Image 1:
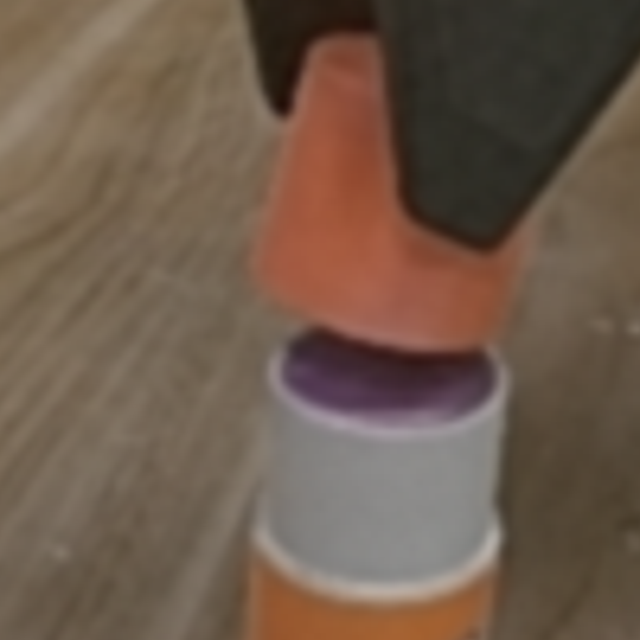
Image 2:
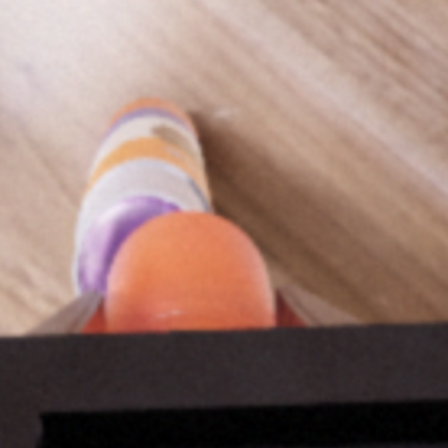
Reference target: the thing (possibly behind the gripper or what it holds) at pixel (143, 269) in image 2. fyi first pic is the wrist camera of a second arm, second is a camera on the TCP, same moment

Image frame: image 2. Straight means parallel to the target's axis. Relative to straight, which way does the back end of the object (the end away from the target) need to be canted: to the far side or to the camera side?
Camera side

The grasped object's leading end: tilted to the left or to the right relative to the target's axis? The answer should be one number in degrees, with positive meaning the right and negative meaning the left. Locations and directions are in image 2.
0

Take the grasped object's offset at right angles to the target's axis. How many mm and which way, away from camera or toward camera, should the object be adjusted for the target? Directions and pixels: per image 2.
2.2 mm toward the camera.
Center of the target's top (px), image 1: [389, 369]
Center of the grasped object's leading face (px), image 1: [376, 294]
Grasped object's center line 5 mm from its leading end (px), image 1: [388, 251]
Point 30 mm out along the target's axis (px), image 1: [407, 94]
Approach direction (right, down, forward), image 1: [0.00, 0.94, 0.34]
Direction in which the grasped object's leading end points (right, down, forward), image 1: [-0.21, 0.94, 0.26]
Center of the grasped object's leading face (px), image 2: [188, 292]
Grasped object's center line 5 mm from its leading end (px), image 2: [188, 311]
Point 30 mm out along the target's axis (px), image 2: [140, 341]
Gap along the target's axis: 4.7 mm
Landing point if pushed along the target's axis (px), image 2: [187, 282]
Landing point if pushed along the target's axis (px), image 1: [373, 333]

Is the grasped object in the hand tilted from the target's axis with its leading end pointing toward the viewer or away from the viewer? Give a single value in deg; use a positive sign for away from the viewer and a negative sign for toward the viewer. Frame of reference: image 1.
-6
